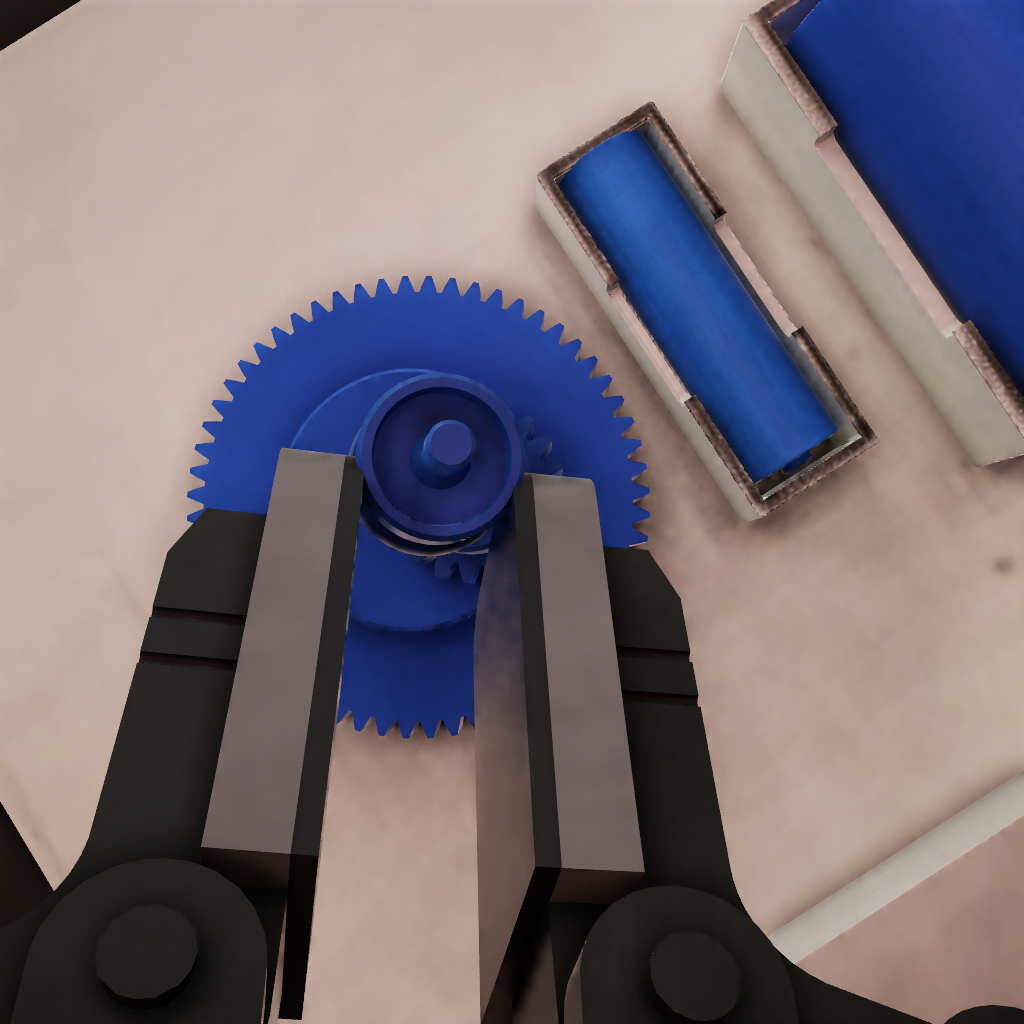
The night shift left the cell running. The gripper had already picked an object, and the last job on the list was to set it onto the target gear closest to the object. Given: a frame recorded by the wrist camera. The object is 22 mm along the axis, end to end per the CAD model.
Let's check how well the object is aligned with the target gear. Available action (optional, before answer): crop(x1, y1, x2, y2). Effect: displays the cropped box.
crop(270, 300, 570, 600)
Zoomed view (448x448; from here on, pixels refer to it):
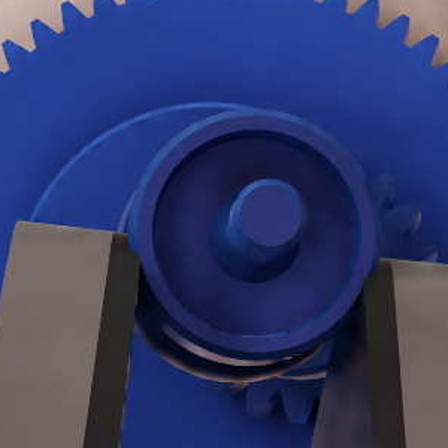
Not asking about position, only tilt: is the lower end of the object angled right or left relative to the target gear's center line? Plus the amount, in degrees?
10° left
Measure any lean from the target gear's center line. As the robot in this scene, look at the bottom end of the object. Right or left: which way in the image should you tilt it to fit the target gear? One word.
right
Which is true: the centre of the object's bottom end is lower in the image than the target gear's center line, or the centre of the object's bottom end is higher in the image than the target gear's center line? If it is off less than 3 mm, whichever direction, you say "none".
none
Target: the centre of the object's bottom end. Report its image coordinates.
(235, 263)
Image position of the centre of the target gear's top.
(293, 271)
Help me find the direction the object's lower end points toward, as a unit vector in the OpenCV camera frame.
[-0.15, 0.07, 0.99]
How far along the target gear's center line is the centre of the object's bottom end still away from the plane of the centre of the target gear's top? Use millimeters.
Can't tell exactly from nearly end-on: about 12 to 26 mm. A side view would help.
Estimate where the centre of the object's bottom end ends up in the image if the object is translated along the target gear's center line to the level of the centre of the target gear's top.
(263, 291)
